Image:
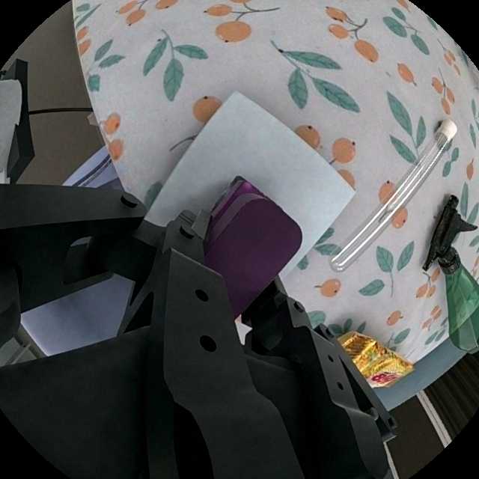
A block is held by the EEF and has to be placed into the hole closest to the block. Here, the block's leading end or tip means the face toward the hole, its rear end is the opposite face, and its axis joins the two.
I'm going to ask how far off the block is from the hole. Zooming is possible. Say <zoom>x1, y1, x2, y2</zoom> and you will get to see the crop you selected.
<zoom>160, 170, 350, 360</zoom>
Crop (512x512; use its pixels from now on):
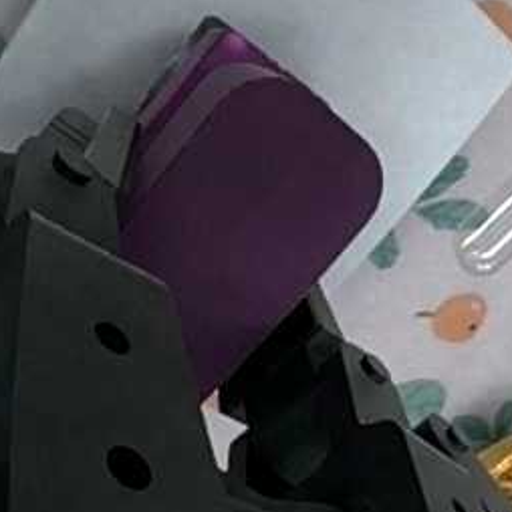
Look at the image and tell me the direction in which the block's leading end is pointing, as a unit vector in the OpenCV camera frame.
[-0.13, -0.31, 0.94]
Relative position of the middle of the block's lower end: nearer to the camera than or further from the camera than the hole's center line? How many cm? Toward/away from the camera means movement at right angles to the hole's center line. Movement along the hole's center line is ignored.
0.1 cm further
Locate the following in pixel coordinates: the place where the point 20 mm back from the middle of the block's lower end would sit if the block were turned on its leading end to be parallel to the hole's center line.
[172, 230]
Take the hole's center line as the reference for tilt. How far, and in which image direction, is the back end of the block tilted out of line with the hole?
7° to the right
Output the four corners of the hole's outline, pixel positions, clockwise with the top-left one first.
[208, 10], [335, 109], [162, 316], [45, 239]
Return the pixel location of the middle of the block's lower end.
[179, 192]
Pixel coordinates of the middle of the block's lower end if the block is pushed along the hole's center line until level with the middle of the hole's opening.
[182, 179]
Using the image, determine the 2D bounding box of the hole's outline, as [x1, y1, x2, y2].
[45, 10, 335, 316]
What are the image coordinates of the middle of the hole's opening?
[182, 177]
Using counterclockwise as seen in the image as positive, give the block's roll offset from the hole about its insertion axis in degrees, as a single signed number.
-2
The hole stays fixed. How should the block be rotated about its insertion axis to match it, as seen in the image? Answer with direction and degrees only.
counterclockwise 2 degrees
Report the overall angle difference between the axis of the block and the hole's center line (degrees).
8
